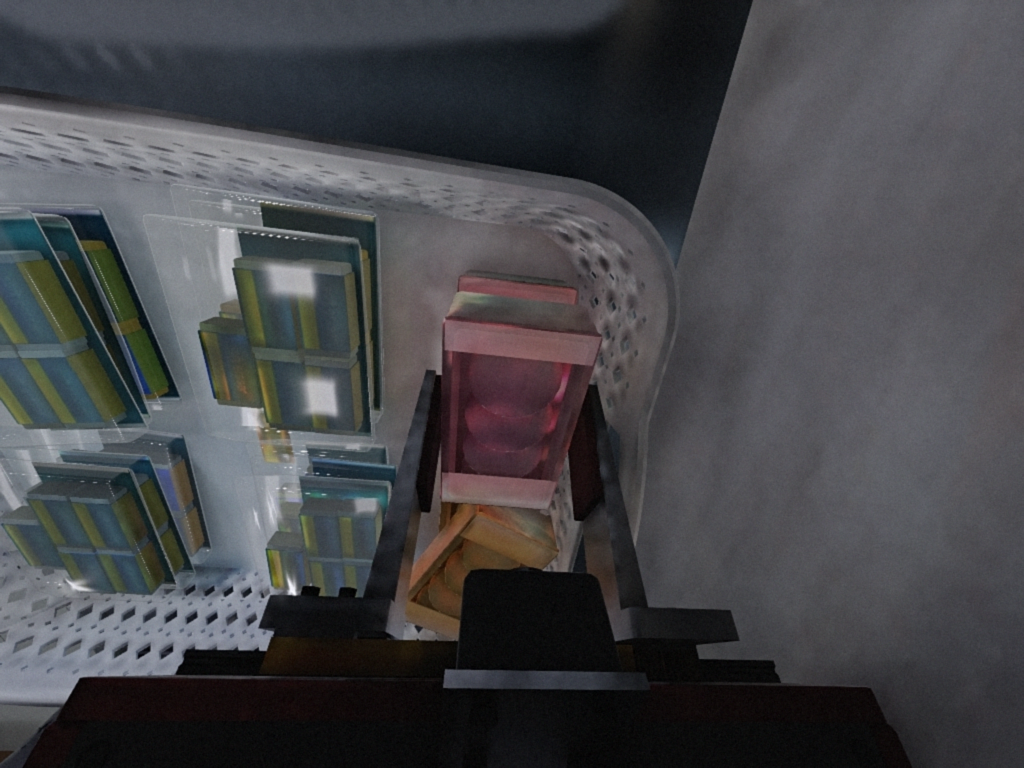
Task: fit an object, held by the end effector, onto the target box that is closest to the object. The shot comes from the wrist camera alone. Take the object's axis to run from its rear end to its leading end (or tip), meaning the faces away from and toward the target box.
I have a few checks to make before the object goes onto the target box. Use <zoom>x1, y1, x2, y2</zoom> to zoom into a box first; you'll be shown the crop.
<zoom>250, 100, 630, 480</zoom>
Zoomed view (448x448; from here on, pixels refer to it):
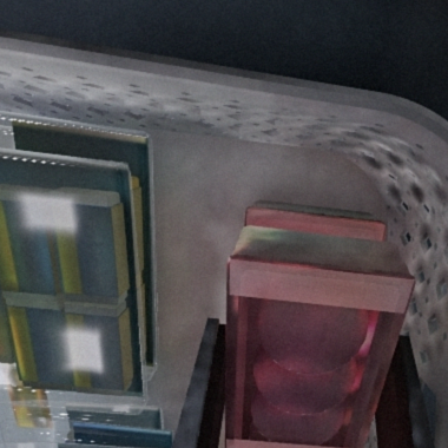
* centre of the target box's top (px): (302, 334)
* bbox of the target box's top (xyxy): [232, 204, 389, 434]
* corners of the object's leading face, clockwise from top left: (240, 224), (400, 243), (347, 437), (234, 428)
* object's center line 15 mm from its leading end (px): (303, 379)
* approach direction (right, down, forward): [-0.02, -0.43, 0.90]
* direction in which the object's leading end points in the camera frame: [0.00, -0.60, 0.80]
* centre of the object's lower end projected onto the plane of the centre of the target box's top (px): (303, 333)
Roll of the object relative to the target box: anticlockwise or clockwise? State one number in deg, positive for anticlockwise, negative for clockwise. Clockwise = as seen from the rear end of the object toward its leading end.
-0.4
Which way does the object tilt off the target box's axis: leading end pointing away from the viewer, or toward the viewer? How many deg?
toward, 11.2°
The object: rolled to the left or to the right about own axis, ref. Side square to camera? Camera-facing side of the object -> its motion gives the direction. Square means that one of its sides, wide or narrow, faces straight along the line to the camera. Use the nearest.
right
